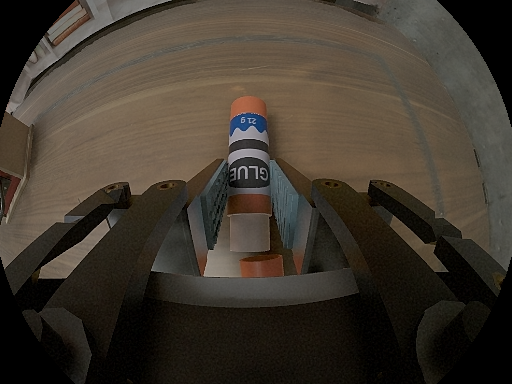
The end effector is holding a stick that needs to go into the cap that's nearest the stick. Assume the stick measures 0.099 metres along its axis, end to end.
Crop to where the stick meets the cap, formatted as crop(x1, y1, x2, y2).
crop(170, 130, 380, 340)
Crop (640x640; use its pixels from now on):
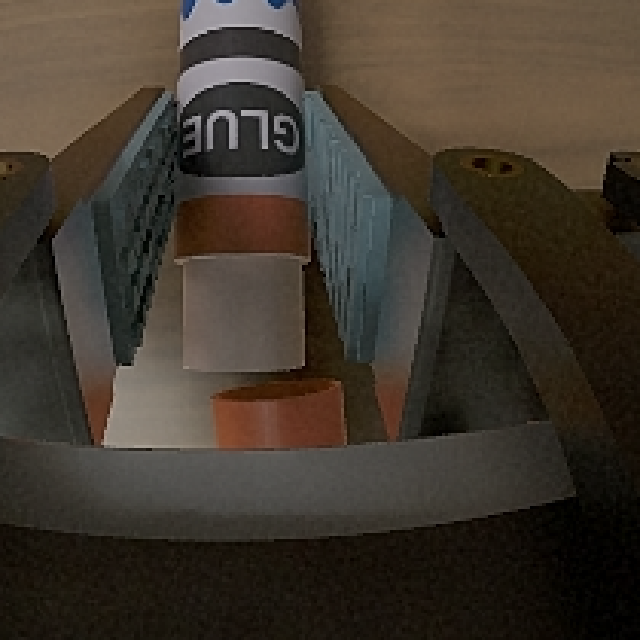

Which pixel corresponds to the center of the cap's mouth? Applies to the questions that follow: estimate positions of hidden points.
x=276, y=389

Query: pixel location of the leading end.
x=244, y=366

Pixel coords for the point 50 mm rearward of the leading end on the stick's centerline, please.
x=240, y=115

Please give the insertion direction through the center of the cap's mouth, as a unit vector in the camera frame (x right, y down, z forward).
[0.10, 0.97, -0.22]

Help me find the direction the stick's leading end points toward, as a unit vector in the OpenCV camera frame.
[0.02, 0.97, -0.23]

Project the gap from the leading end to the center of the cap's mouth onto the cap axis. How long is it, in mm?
6.0 mm

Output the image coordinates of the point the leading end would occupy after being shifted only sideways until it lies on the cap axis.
x=273, y=360

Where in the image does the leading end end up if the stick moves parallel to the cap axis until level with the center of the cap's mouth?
x=247, y=396

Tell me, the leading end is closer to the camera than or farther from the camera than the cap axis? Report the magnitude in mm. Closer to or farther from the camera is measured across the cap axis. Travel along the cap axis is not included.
Can't tell exactly from this view: somewhere between 12.0 mm closer and 6.0 mm farther. I'd look again from closer, or from another side.

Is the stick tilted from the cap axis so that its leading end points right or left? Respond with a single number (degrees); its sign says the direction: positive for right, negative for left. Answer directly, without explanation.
-5

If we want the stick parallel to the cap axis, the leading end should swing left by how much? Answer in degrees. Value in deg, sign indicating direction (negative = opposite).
-5
